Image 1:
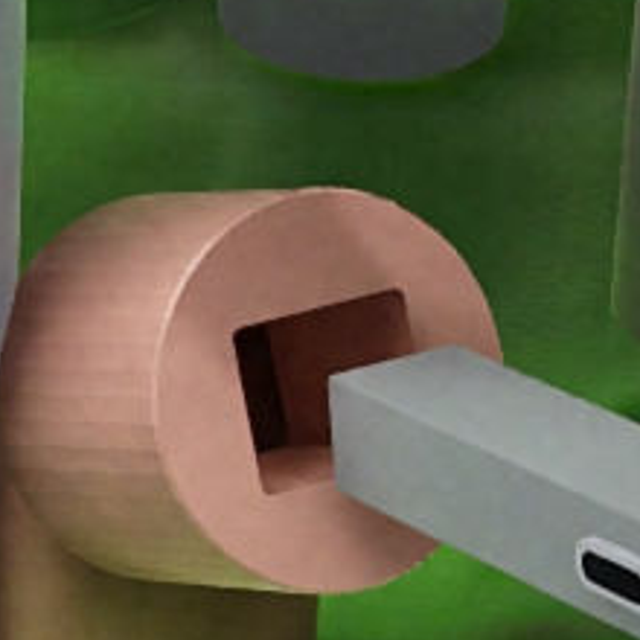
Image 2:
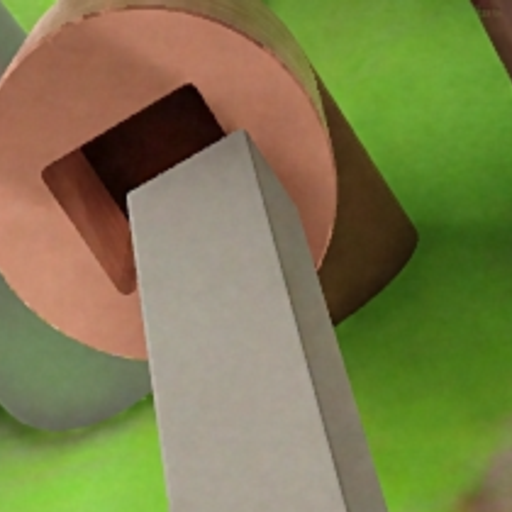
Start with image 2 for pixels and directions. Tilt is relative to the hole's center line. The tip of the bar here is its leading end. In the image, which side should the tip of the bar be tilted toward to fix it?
Right

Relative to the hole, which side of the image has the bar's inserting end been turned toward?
Left

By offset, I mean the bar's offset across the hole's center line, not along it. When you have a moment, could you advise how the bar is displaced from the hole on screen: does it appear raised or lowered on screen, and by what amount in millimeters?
Lowered, 0.8 mm

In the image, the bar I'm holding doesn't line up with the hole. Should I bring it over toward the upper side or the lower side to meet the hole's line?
upper

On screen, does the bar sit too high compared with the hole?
No

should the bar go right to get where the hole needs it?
no

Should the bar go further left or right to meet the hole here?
left

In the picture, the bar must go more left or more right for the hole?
More left

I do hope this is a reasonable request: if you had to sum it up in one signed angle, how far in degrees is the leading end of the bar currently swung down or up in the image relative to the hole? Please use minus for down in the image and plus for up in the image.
+12°
